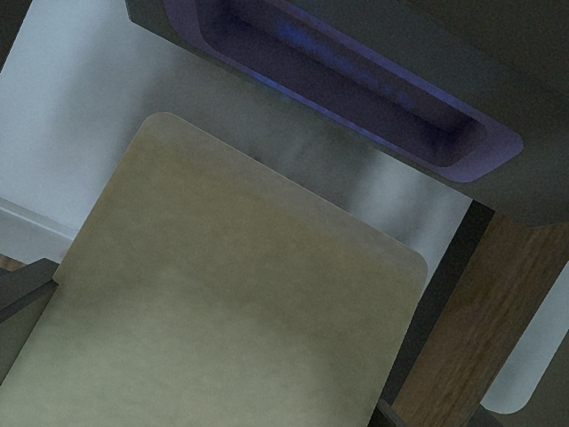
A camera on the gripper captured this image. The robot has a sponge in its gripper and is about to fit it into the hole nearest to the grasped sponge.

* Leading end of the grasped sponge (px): (306, 194)
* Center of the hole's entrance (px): (341, 85)
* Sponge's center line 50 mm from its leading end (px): (208, 399)
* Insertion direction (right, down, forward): [0.36, -0.89, 0.29]
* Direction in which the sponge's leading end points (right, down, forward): [0.43, -0.89, 0.16]
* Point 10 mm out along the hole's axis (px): (328, 118)
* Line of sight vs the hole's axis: 51°
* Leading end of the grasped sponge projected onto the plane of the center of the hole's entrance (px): (342, 101)

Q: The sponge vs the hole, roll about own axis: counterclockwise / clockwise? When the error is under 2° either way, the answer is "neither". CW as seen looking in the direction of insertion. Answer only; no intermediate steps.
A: Clockwise

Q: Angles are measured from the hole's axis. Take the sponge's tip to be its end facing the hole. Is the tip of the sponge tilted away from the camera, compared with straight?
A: No

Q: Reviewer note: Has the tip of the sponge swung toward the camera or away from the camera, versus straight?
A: The tip has swung 7° toward the camera.

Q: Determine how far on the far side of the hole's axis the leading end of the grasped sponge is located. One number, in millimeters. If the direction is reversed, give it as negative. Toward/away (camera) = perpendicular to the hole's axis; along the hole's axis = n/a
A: 5.9

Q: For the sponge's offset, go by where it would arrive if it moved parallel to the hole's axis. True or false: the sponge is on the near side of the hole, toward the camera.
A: False

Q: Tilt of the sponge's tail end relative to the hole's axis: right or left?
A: Left

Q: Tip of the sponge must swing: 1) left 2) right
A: 1

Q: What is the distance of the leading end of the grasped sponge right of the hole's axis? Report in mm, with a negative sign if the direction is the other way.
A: 1.9

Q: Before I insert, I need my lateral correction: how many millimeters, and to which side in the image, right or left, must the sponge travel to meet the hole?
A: 1.9 mm, left
